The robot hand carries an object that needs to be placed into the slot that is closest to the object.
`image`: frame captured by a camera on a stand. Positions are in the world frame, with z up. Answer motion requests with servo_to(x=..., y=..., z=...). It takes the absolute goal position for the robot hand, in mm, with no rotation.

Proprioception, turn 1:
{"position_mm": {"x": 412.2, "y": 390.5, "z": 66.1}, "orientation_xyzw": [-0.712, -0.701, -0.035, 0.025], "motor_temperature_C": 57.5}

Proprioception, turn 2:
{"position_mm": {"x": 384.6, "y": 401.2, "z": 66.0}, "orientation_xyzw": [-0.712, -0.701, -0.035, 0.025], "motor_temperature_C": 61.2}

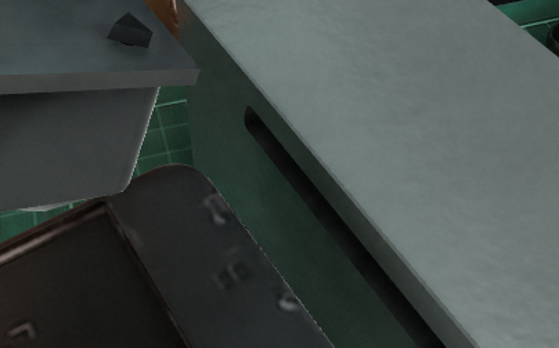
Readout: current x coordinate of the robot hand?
384.6
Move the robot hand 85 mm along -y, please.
servo_to(x=384.6, y=316.2, z=66.0)
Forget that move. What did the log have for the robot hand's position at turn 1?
{"x": 412.2, "y": 390.5, "z": 66.1}
